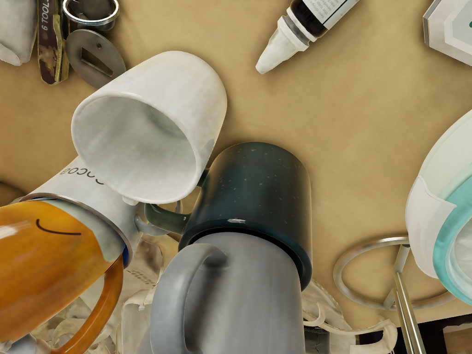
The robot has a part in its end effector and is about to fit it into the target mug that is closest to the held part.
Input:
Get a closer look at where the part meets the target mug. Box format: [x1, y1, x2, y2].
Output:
[150, 114, 390, 354]
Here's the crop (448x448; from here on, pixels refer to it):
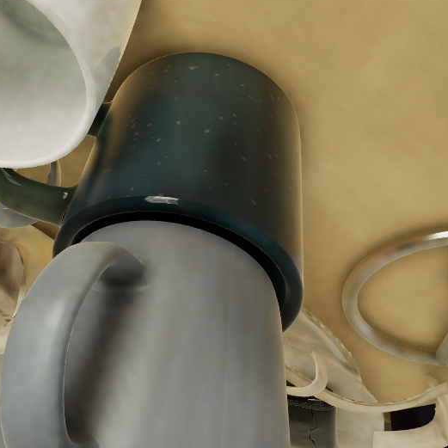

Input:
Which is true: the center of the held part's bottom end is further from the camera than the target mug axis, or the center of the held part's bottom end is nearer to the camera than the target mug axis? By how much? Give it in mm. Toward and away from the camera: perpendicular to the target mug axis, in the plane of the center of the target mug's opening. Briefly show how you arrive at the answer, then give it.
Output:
Leading end at (170, 287), target mug at (171, 290)
Gap along the axis ≈ 2.7 mm
Pushed straight in, it lands at (171, 281)
Its miss has a component of 8.3 px nearer to the camera
Scale that way ≈ 1.52 px/mm
Offset = 8.3 / 1.52 = 5.5 mm
Answer: Nearer, 5.5 mm
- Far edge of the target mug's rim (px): (160, 345)
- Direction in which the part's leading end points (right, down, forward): [0.19, -0.62, 0.76]
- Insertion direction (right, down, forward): [0.19, -0.62, 0.76]
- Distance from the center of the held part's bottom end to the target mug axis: 5.5 mm
